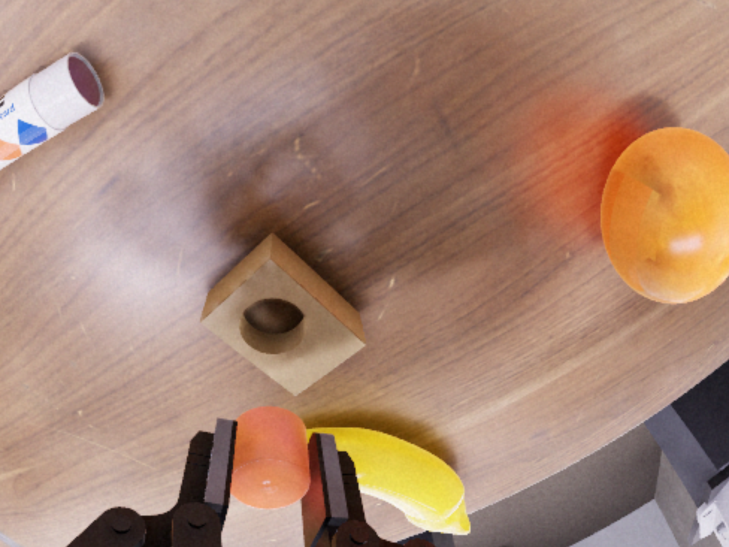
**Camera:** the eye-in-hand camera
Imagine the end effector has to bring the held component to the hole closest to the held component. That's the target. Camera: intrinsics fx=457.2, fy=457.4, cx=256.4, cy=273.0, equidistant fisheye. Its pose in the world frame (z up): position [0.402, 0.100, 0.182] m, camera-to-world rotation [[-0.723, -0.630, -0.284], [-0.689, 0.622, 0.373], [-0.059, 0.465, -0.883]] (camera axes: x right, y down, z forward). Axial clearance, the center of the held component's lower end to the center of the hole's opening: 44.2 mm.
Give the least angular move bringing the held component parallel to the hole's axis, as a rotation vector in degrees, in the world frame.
[-6, -3, 0]
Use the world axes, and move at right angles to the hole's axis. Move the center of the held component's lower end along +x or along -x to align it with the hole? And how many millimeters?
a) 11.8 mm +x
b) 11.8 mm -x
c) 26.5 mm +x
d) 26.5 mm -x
a
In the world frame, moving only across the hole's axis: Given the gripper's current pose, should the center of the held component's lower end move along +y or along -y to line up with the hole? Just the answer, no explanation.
-y
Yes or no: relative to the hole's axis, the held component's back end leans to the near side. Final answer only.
yes
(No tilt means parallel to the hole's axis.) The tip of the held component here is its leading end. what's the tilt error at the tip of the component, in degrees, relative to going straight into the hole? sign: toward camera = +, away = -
-6°
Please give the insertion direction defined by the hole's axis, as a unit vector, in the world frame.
[0.00, 0.00, -1.00]
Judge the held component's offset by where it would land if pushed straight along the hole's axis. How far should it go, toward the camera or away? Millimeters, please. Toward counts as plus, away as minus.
+17.0 mm
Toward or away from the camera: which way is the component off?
Away from the camera
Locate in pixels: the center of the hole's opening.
(272, 327)
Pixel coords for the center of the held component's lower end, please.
(268, 434)
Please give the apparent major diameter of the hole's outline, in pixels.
68
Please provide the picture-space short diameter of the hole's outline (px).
56
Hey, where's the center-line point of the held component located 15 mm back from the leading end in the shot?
(268, 464)
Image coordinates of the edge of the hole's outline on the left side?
(239, 325)
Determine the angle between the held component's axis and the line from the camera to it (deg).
42
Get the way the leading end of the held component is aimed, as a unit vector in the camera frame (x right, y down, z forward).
[0.02, -0.37, 0.93]
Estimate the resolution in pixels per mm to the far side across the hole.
2.0
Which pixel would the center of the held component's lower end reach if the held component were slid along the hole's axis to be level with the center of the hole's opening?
(272, 359)
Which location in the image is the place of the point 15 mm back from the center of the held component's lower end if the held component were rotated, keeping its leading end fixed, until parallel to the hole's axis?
(266, 467)
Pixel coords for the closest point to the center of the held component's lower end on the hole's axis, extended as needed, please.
(268, 401)
